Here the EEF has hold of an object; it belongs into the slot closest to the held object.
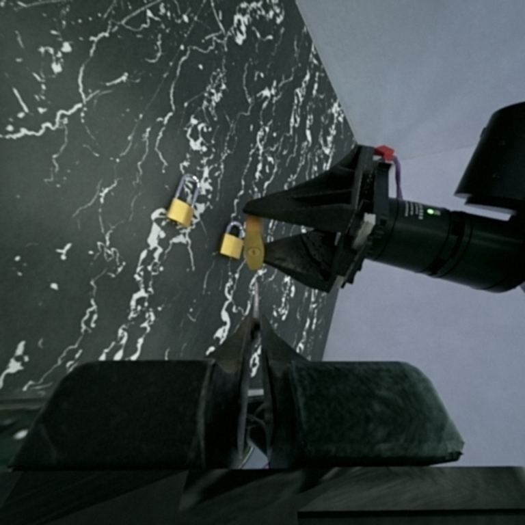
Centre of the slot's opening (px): [253, 252]
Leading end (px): [256, 279]
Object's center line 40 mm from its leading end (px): [255, 342]
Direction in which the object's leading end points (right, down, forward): [0.01, -0.96, 0.28]
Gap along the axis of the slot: 32 mm
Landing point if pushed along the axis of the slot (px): [257, 244]

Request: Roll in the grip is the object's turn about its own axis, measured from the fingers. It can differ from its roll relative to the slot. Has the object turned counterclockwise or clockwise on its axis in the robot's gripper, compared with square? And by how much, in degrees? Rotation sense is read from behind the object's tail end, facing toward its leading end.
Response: Unclear from this view: somewhere between 22° clockwise and 33° counterclockwise. A closer look or another angle would help.

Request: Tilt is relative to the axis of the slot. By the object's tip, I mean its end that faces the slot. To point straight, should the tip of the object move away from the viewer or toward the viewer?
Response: away

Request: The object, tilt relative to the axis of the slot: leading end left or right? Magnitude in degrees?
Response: Left, 1°

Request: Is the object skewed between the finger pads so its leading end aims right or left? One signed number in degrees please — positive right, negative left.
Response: 1

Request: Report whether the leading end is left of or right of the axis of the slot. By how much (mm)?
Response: Right, 3 mm

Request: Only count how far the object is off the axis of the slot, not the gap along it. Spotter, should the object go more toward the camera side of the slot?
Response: No

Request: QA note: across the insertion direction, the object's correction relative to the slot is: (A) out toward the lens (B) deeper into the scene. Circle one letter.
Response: B

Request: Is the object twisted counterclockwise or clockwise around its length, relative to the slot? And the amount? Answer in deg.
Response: Can't tell exactly from this view: somewhere between 5° counterclockwise and 60° counterclockwise. I'd look again from closer, or from another side.
